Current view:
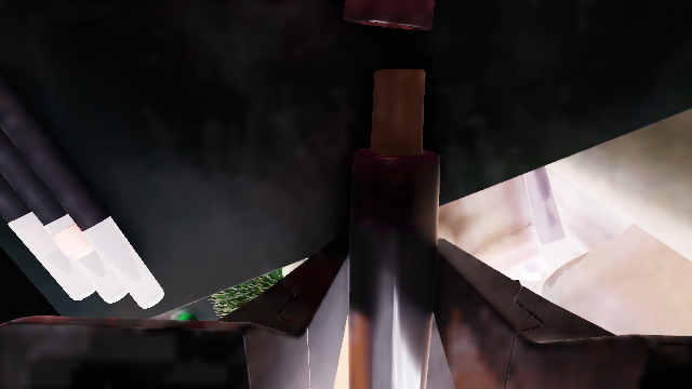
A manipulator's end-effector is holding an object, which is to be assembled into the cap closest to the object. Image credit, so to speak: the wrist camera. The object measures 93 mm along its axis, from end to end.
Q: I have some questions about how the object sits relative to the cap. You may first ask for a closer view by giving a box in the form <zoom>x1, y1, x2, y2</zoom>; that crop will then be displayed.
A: <zoom>270, 0, 580, 310</zoom>
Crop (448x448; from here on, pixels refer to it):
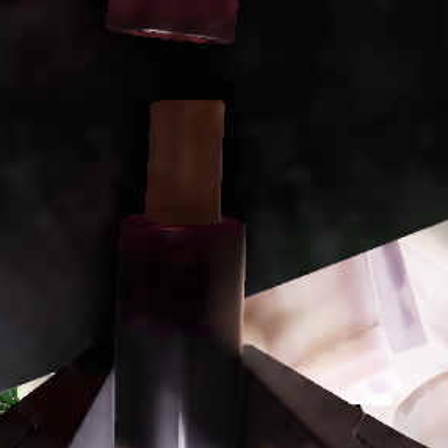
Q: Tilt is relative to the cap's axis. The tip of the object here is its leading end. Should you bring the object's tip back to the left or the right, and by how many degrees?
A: The right, 7°
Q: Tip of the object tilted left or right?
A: Left
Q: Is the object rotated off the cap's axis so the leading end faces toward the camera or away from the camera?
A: Away
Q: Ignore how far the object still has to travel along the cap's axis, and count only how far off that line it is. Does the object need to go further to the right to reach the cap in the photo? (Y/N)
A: N
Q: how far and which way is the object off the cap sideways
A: 4.3 mm right
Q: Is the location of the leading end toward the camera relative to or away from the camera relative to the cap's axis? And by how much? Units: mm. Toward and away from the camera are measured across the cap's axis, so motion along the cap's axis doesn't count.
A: Unclear from this view: somewhere between 8.0 mm toward and 6.0 mm away. I'd look again from closer, or from another side.
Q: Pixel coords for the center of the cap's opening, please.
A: (168, 36)
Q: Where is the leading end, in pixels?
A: (187, 101)
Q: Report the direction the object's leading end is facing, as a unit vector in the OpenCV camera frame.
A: [0.00, -0.96, -0.27]
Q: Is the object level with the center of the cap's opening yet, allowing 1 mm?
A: No
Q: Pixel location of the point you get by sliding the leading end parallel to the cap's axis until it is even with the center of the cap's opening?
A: (196, 40)
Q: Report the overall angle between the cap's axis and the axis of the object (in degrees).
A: 8
